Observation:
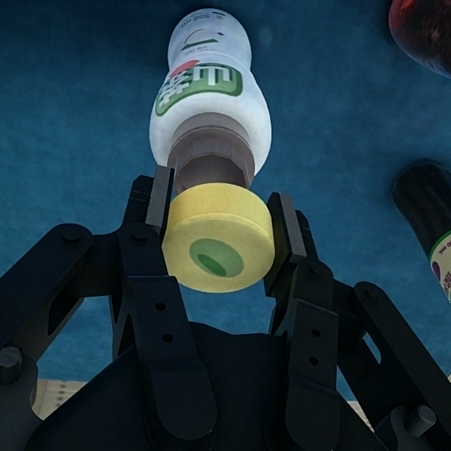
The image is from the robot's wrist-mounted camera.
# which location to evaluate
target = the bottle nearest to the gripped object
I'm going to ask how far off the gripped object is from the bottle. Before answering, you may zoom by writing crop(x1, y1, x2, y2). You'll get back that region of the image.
crop(130, 90, 350, 310)
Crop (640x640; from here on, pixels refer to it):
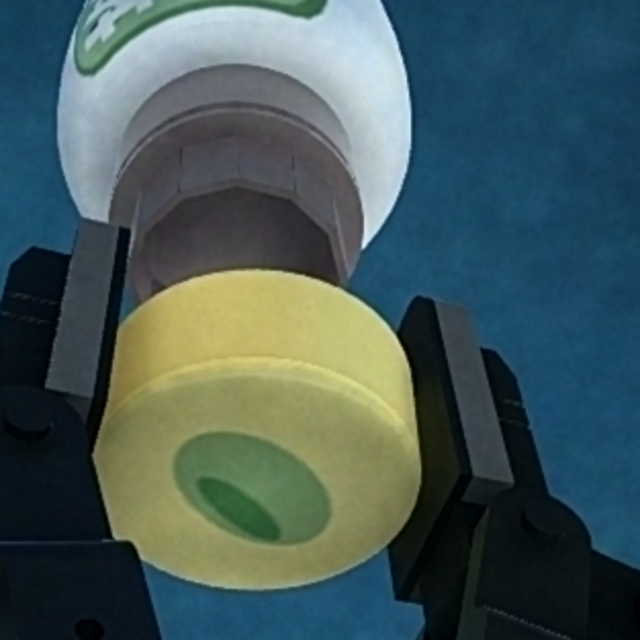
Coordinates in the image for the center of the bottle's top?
(236, 279)
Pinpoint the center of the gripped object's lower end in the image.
(255, 386)
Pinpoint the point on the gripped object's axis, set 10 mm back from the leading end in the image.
(254, 442)
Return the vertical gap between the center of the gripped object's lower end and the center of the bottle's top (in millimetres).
36.7
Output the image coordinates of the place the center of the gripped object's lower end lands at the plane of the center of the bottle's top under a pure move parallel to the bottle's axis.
(250, 244)
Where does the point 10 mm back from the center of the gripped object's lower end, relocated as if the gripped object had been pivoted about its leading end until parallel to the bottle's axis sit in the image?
(256, 434)
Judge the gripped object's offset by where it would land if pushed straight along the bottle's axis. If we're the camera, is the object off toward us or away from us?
toward us
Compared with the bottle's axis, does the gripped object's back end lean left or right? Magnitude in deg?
2° left
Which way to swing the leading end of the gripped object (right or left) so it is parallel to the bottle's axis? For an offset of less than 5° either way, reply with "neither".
neither
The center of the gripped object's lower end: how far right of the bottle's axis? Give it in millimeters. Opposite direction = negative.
2.3
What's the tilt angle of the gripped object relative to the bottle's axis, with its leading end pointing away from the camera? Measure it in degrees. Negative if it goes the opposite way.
-8
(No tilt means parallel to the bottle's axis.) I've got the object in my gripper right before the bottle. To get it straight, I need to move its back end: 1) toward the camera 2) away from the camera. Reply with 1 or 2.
1
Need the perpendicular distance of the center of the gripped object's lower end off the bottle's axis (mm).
6.5
